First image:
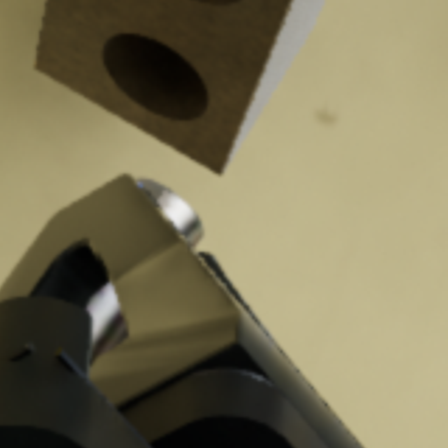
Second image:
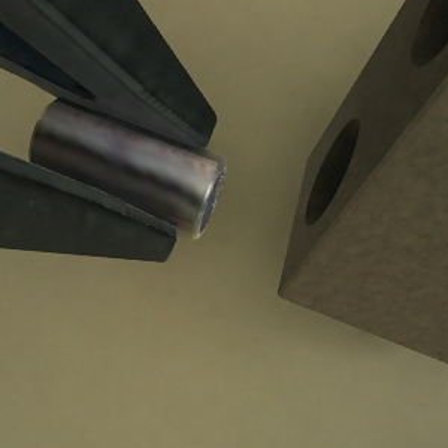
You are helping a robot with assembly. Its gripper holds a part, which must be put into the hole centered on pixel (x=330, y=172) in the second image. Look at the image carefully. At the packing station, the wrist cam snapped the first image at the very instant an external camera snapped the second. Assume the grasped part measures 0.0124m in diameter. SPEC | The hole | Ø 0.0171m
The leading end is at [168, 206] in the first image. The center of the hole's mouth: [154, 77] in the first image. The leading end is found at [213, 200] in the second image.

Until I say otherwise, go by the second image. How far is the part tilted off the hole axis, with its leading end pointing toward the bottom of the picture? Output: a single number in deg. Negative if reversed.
-2

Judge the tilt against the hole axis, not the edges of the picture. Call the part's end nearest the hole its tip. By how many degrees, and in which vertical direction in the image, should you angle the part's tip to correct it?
2° down

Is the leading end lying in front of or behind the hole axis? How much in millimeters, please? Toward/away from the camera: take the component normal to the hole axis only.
in front, 5.7 mm

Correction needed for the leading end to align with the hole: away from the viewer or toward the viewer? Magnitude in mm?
away, 5.7 mm

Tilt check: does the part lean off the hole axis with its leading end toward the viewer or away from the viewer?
toward

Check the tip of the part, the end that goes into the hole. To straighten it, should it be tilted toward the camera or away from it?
Away from it
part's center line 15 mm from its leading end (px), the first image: [103, 291]
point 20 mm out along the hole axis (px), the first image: [83, 181]
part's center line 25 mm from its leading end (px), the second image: [49, 137]
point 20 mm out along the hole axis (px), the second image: [205, 120]
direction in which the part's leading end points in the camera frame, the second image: [0.93, 0.37, -0.07]
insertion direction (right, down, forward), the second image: [0.93, 0.37, 0.09]
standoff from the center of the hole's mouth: 14.9 mm
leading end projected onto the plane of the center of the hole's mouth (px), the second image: [310, 239]
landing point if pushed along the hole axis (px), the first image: [218, 128]
